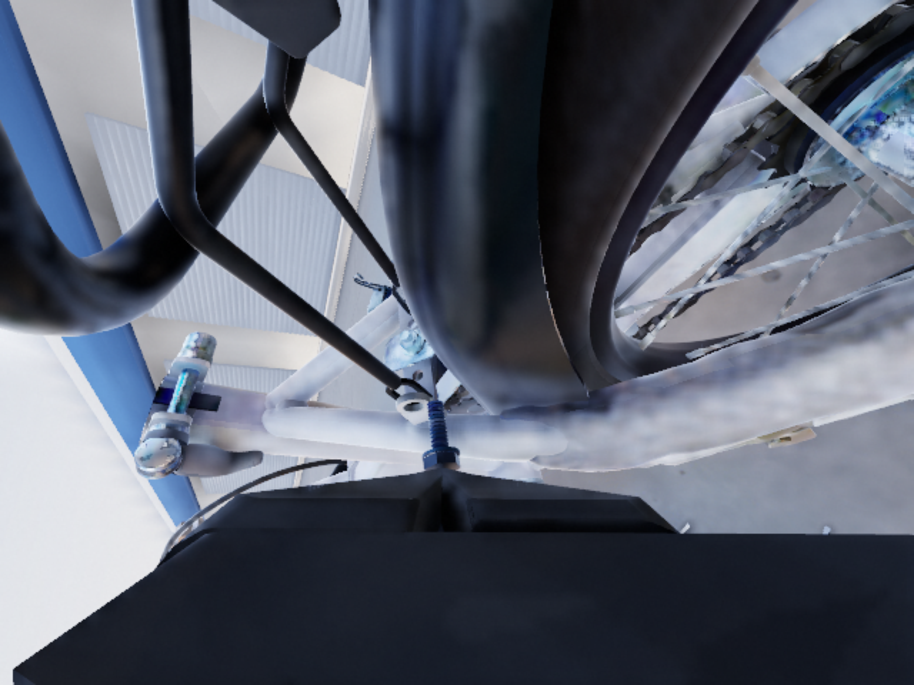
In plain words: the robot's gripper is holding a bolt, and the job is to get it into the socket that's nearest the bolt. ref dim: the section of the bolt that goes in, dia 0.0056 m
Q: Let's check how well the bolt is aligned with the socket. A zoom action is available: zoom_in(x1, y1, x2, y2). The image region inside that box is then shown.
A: zoom_in(350, 340, 500, 490)
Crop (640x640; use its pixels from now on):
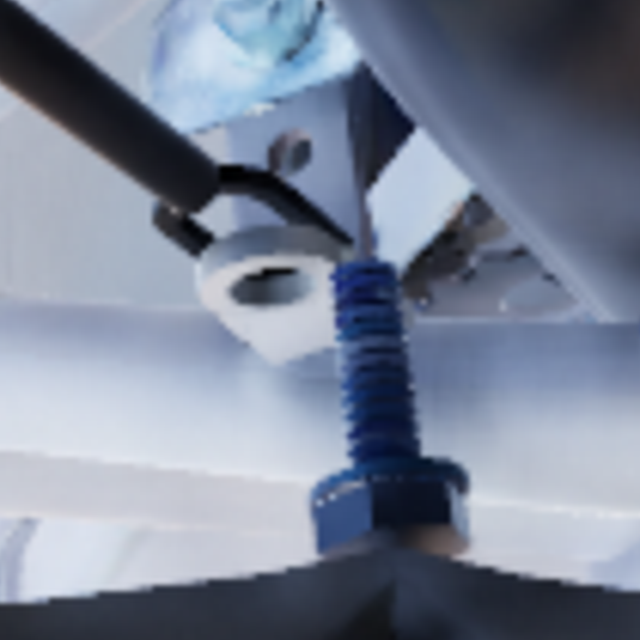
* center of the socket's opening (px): [272, 288]
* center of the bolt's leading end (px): [364, 275]
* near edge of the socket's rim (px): [270, 268]
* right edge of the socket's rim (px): [316, 283]
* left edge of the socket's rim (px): [228, 293]
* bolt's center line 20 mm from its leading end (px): [392, 527]
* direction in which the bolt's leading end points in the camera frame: [-0.14, -0.79, 0.60]
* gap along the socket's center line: 2 mm
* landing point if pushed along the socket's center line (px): [361, 249]
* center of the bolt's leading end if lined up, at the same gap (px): [274, 313]
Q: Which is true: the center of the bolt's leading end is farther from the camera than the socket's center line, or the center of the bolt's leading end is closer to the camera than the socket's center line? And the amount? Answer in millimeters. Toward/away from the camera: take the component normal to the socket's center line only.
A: closer, 5 mm
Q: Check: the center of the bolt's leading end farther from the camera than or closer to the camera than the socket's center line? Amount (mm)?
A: closer, 5 mm
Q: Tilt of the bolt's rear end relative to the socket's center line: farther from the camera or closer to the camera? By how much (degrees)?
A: closer, 0.3°
